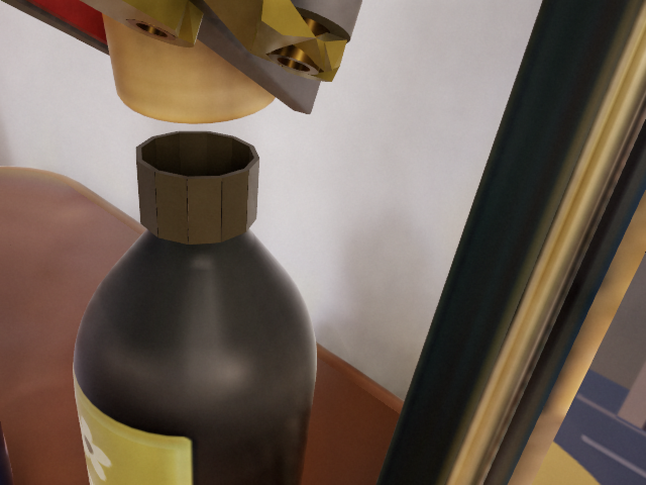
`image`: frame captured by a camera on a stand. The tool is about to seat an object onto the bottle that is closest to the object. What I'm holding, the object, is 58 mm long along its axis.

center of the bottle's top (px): (198, 152)
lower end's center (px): (200, 88)
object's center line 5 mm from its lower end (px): (198, 68)
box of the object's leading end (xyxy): [117, 57, 280, 126]
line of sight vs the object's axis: 66 deg
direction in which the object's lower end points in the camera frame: [-0.06, 0.77, 0.63]
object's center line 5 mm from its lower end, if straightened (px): (200, 67)
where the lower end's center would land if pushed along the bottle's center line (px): (201, 162)
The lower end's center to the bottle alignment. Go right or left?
left
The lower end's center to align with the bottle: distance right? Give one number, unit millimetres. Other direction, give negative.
-0.7
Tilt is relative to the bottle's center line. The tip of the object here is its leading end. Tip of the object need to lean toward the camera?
Yes
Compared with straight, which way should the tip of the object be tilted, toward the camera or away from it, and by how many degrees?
Toward the camera, 7°
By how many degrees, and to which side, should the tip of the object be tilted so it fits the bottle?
4° to the left
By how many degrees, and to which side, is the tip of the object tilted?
4° to the right
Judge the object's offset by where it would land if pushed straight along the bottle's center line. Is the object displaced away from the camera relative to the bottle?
No
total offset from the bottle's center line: 6.5 mm
